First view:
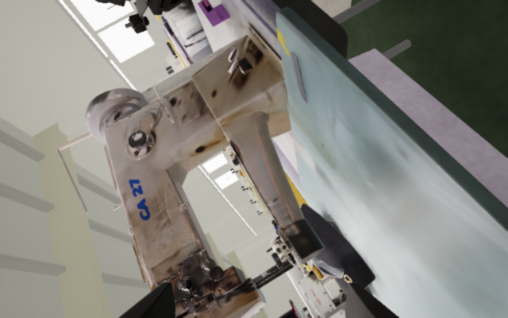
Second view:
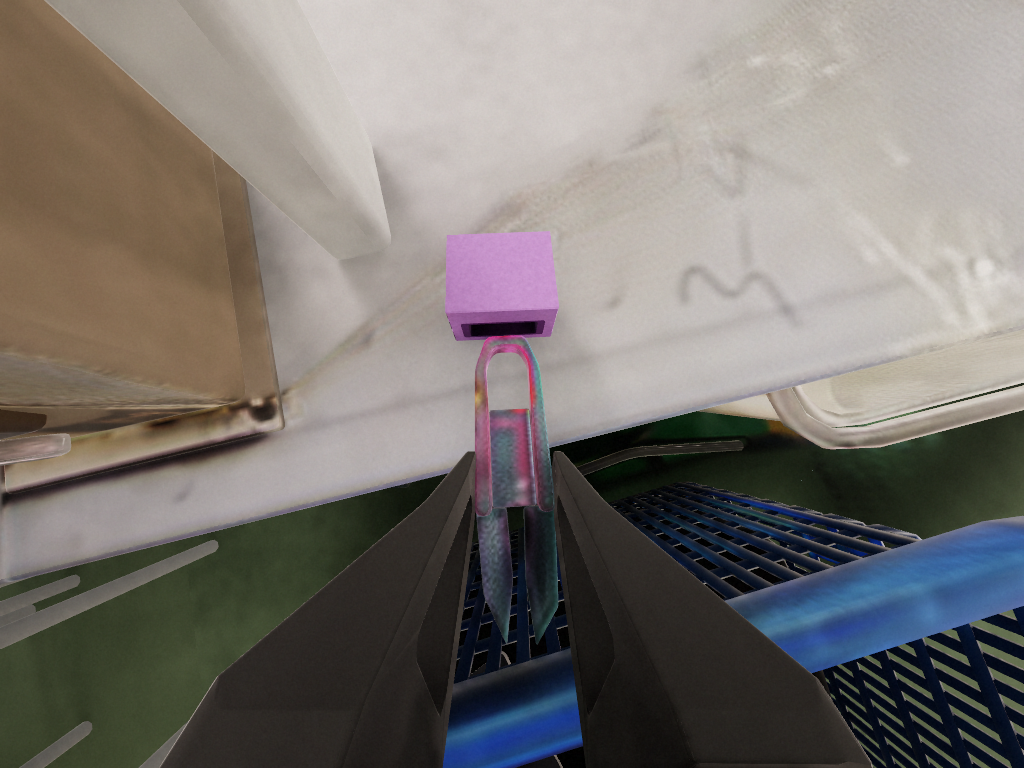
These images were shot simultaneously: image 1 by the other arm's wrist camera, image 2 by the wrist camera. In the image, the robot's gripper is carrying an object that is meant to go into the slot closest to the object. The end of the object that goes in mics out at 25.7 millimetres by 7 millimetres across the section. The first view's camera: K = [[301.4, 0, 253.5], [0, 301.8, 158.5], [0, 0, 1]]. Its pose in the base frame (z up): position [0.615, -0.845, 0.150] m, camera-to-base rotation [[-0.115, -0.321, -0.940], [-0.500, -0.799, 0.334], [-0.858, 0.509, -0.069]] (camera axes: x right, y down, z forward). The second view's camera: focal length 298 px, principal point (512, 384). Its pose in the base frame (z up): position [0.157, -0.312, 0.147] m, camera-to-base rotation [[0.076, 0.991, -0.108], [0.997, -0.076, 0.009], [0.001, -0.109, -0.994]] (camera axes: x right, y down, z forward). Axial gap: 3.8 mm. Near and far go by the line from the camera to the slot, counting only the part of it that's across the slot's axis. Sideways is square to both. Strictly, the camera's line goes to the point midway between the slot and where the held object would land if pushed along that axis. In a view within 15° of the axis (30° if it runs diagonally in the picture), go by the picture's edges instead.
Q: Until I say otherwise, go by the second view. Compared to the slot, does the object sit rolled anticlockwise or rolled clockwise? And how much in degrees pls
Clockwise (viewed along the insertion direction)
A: 2° clockwise
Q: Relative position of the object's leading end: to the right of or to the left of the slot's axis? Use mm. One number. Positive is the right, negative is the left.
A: 0.7
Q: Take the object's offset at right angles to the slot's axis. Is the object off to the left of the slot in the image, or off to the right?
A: It's off to the right.
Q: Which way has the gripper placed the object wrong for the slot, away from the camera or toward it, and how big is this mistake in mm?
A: Away from the camera, 1.7 mm.
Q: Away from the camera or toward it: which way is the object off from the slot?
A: away
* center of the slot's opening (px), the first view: (206, 5)
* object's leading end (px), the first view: (206, 4)
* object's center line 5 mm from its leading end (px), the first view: (205, 2)
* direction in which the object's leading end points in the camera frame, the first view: [0.29, 0.19, 0.94]
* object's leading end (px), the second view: (505, 339)
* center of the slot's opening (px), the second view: (503, 329)
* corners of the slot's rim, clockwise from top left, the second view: (468, 324), (538, 321), (535, 333), (471, 336)
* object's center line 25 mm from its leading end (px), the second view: (508, 395)
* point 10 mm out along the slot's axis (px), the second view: (504, 350)
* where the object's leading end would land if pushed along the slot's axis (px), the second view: (505, 331)
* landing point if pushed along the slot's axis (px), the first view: (207, 5)
